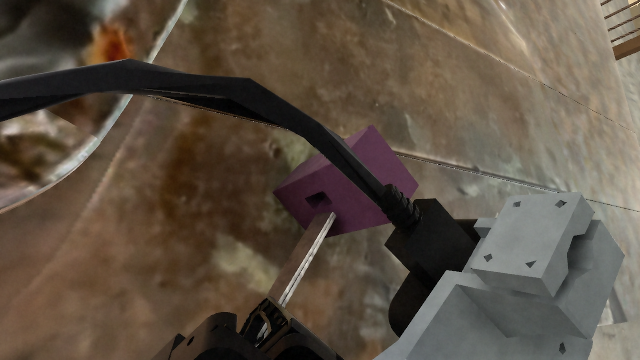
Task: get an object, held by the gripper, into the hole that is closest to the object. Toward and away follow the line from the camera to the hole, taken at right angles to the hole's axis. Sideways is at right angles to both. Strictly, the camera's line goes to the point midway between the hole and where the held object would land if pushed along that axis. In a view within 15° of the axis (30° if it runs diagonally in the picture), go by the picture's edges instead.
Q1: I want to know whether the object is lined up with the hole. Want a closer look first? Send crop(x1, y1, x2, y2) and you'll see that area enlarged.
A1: crop(240, 140, 390, 290)
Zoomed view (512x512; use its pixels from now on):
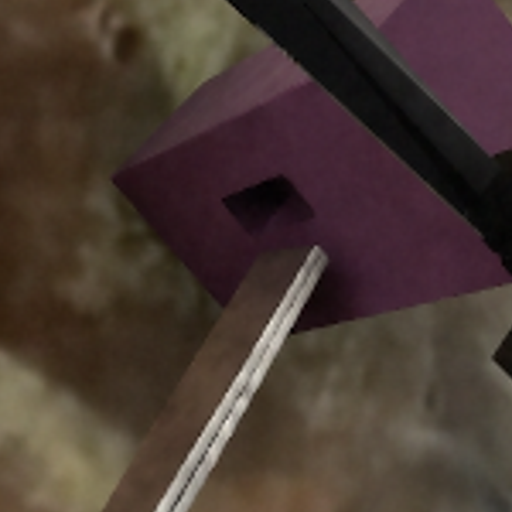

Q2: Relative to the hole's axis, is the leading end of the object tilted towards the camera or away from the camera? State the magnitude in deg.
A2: Towards, 1°

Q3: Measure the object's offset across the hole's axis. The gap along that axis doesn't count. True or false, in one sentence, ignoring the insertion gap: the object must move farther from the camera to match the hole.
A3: False, it must not move farther from the camera.

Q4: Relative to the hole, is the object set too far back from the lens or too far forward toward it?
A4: Too far back from the lens, 2.7 mm.

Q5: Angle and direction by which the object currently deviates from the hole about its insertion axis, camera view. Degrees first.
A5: 10° clockwise

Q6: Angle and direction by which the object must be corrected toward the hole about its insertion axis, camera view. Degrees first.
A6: 10° counterclockwise

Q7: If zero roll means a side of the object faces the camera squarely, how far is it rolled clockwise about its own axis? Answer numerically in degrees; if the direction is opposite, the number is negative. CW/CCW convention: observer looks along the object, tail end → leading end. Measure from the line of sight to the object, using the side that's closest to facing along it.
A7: 33

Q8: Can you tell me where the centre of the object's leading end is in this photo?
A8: (294, 254)

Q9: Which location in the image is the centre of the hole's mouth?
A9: (267, 207)

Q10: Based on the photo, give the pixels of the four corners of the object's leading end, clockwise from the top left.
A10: (258, 250), (318, 242), (331, 258), (272, 266)

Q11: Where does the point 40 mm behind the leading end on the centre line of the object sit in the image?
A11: (181, 446)

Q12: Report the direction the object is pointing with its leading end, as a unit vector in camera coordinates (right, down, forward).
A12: [0.45, -0.69, 0.57]

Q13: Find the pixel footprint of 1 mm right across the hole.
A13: 5.8

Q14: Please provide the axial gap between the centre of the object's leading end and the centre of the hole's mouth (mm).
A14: 2.1 mm

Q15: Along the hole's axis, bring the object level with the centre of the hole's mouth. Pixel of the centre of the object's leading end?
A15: (301, 246)

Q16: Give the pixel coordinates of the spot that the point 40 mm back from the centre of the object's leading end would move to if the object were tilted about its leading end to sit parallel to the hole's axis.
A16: (156, 425)
